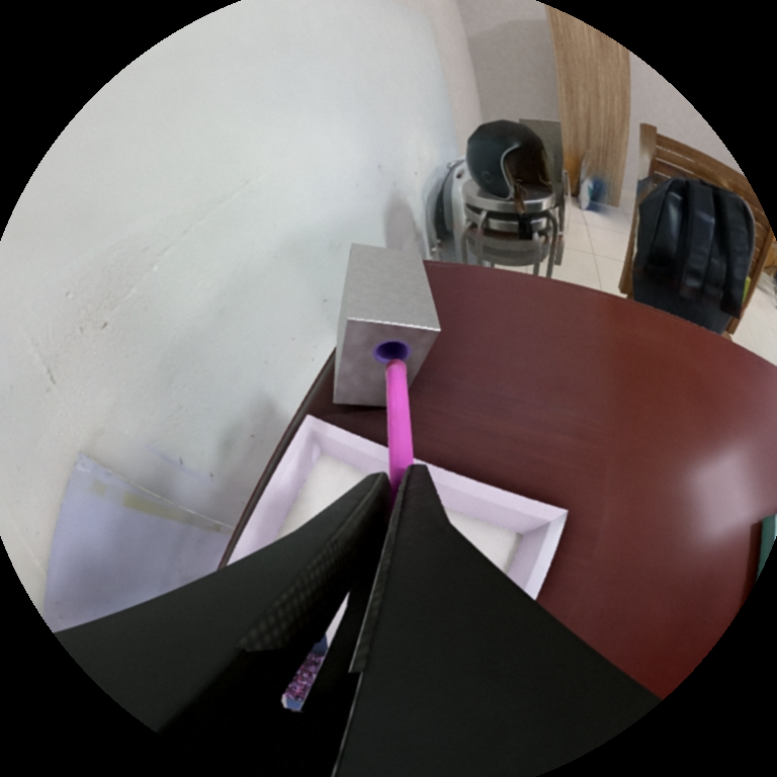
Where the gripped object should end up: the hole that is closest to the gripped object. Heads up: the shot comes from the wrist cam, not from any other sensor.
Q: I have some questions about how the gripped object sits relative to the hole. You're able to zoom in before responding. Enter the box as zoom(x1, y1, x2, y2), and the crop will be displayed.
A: zoom(320, 320, 460, 460)
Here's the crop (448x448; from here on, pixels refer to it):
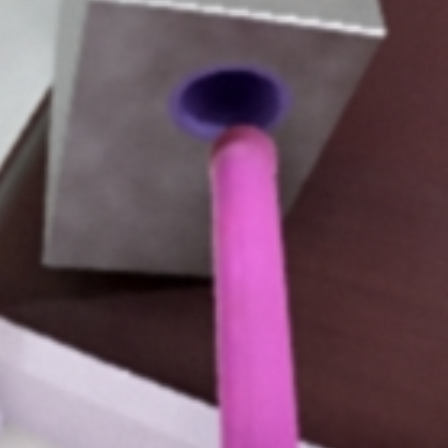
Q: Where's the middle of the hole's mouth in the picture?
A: (230, 105)
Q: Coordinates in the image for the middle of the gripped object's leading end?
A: (241, 143)
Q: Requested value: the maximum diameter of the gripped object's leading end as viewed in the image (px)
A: 66 px
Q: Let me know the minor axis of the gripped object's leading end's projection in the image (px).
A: 46 px
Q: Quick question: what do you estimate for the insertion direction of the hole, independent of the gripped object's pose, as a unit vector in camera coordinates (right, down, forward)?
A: [-0.06, -0.84, 0.53]
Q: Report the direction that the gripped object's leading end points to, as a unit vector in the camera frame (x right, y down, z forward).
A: [-0.03, -0.77, 0.64]
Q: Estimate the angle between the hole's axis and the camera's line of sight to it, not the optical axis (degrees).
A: 50.8°
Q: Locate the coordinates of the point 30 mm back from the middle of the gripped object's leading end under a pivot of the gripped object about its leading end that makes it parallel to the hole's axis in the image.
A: (263, 383)
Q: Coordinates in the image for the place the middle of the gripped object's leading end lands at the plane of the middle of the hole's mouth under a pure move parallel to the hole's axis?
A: (235, 78)
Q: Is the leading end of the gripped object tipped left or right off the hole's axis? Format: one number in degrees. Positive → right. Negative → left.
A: 1.4
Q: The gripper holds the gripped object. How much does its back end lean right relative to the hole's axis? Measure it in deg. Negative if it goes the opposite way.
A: -1.4
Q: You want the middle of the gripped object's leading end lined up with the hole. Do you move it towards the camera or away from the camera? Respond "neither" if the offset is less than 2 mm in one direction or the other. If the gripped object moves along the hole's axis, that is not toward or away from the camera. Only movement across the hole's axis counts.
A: Away
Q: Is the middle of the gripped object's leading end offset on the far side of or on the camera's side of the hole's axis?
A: Camera's side
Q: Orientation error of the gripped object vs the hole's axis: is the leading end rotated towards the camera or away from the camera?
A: Away
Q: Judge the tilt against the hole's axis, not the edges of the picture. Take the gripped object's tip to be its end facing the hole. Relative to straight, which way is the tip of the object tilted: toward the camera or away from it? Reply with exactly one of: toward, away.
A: away
